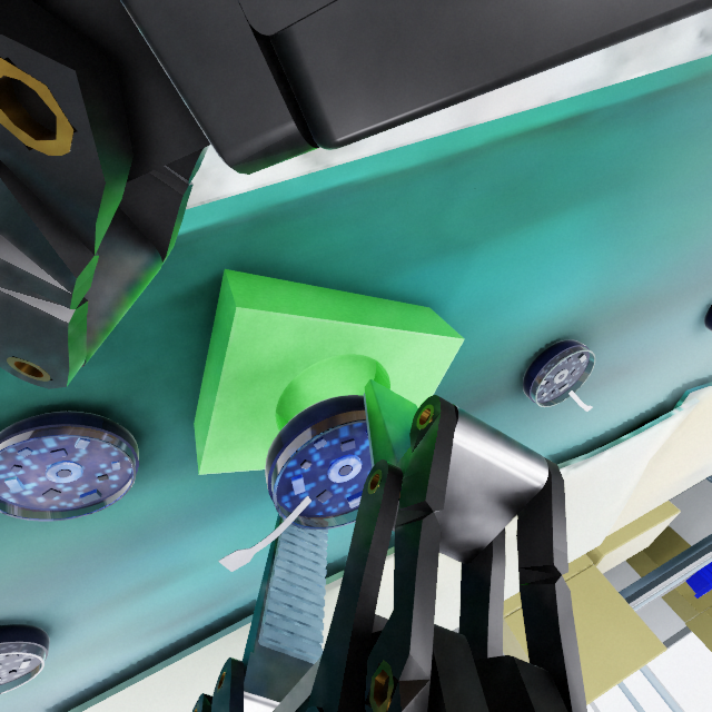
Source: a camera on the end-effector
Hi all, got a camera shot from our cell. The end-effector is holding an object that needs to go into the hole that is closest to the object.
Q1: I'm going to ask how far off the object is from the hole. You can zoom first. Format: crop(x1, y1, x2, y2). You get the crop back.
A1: crop(170, 230, 490, 550)
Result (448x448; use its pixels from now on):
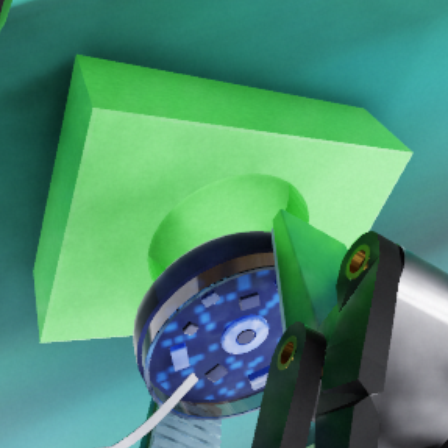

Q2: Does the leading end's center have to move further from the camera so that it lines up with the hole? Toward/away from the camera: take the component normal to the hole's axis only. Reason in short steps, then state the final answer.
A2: Leading end at (230, 302), hole at (232, 244)
Gap along the axis ≈ 33.0 mm
Pushed straight in, it lands at (200, 237)
Its miss has a component of 20.5 px nearer to the camera
Scale that way ≈ 1.78 px/mm
Offset = 20.5 / 1.78 = 11.5 mm
=> yes

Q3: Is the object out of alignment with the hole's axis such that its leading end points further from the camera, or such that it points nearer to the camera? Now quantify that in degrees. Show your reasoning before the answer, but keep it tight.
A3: Leading end at (230, 302)
30 mm back along its center line: (262, 374)
If it were straight, that would be at (265, 378)
The difference has a component of 4.6 px nearer to the camera
At about 1.75 px/mm, that's 4.6 / 1.75 = 2.6 mm
Its tail end leans asin(2.6 / 30) = 5° that way, so its leading end points further from the camera
=> further, 5°

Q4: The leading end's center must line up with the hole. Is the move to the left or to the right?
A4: right

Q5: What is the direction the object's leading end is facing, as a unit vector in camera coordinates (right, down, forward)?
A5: [-0.35, -0.51, 0.79]

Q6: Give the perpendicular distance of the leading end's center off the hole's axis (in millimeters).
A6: 15.1 mm
